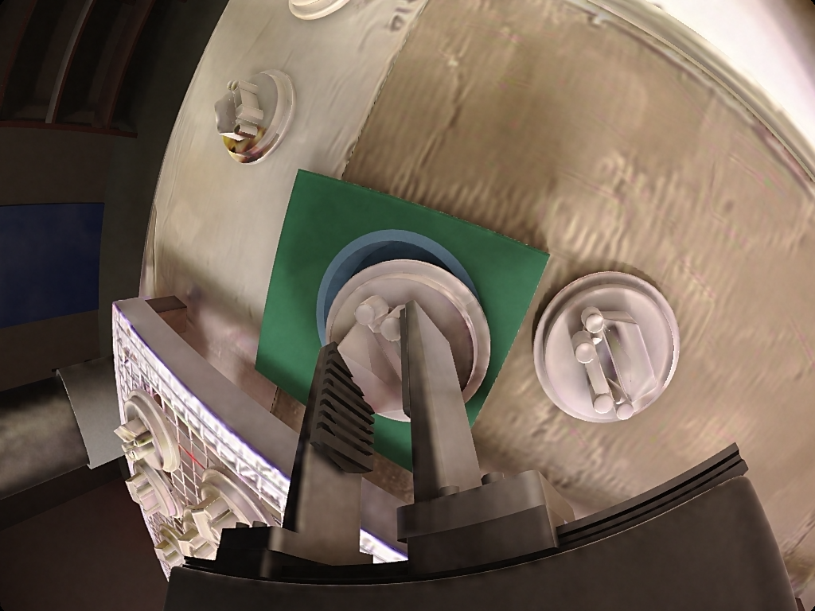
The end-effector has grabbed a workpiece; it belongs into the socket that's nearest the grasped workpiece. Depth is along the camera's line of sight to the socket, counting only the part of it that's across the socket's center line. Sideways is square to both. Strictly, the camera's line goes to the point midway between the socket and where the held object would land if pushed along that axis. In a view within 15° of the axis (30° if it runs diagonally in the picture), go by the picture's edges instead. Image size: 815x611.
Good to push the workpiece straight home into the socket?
Not yet. Swing the workpiece's rear end 7.2 deg toward the top of the picture and 7.5 deg away from the viewer, pivoting on its leading end. Shift the workpiece 10.0 mm toward the top of the picture and 7.9 mm away from the viewer. Then slide it straight in.
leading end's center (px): [405, 343]
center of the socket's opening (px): [390, 324]
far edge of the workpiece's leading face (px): [342, 375]
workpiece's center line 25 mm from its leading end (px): [387, 365]
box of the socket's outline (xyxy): [323, 240, 472, 402]
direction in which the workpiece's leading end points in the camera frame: [0.24, -0.20, 0.95]
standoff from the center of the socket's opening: 9.7 mm
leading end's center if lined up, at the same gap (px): [379, 329]
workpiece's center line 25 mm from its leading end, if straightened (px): [375, 361]
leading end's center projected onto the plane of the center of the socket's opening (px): [415, 338]
